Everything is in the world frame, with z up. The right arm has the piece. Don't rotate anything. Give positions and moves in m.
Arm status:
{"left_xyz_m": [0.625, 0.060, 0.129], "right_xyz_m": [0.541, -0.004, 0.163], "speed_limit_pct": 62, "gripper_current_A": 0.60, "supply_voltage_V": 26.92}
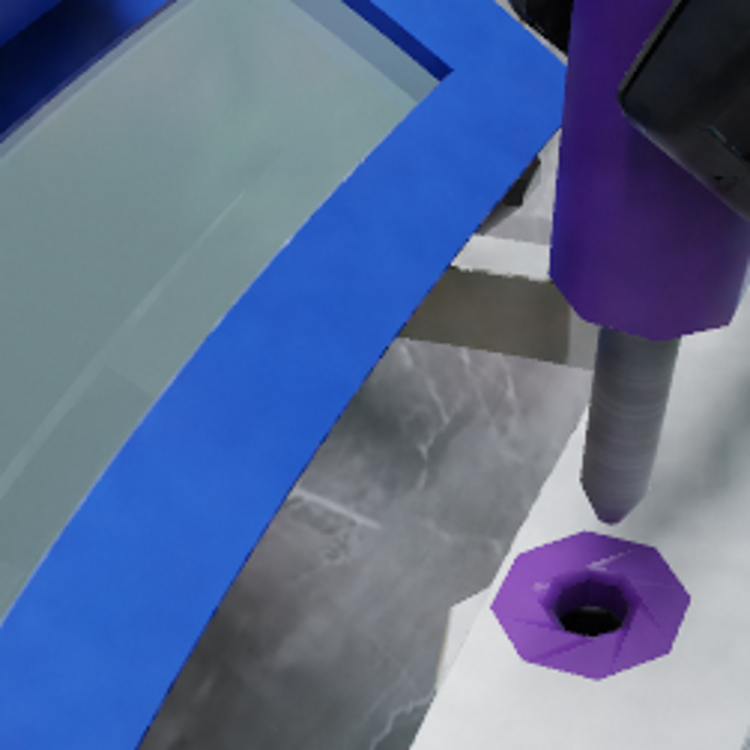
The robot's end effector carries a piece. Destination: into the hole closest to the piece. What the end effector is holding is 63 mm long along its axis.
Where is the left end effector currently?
[0.625, 0.060, 0.129]
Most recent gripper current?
0.60 A
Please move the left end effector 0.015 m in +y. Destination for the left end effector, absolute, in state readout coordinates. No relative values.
[0.625, 0.075, 0.129]
